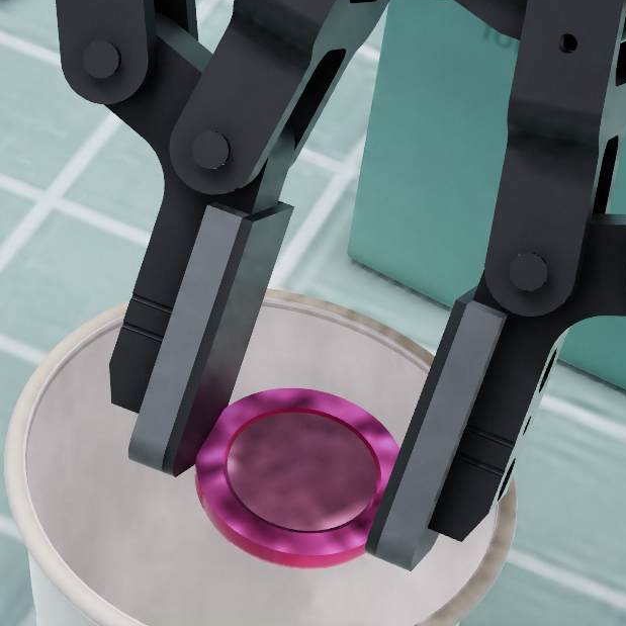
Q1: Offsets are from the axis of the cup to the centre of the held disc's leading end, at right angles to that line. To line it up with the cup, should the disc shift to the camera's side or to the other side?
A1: the other side

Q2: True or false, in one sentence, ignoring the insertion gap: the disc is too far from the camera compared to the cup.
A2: False, it is not too far from the camera.

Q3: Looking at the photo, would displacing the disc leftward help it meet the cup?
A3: Yes

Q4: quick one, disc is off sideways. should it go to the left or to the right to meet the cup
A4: to the left

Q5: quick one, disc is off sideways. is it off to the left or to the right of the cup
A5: to the right
